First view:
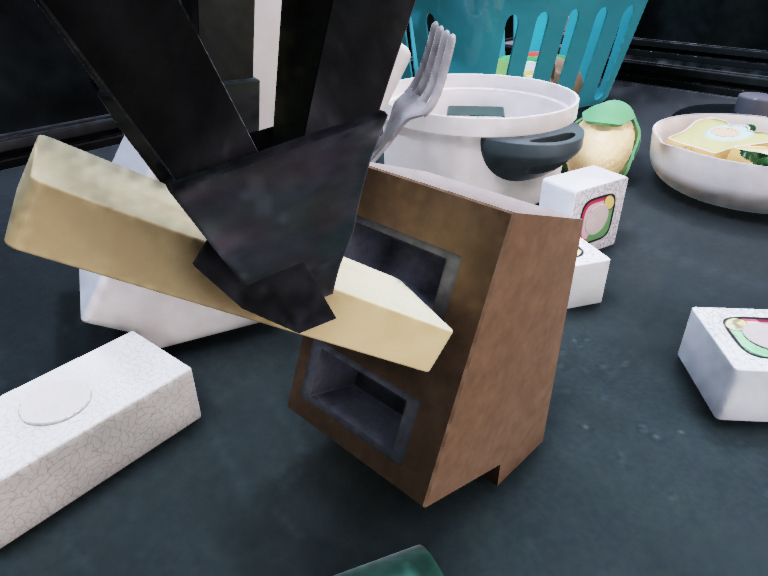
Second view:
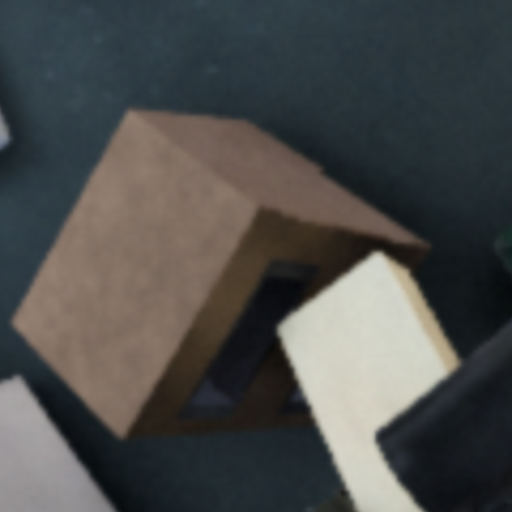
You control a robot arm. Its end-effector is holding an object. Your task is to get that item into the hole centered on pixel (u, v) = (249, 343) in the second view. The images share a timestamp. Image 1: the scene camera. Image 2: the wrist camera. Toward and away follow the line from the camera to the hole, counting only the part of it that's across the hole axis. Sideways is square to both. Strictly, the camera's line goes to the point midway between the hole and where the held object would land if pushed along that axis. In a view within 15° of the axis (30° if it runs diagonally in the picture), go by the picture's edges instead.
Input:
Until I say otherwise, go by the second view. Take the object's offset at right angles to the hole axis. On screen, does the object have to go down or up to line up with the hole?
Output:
Down
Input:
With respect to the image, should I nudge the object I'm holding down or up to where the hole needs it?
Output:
down
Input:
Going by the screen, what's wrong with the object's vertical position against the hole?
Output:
It's high
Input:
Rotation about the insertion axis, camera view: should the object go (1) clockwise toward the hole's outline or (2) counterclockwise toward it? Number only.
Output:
2
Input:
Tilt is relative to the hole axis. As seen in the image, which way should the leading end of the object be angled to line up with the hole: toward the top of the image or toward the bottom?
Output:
bottom
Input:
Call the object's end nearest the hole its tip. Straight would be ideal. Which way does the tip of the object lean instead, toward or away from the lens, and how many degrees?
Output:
Away from the lens, 8°
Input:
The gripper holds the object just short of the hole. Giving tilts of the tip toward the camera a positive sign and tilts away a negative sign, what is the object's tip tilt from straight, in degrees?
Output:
-8°
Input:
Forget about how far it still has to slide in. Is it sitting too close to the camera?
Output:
No
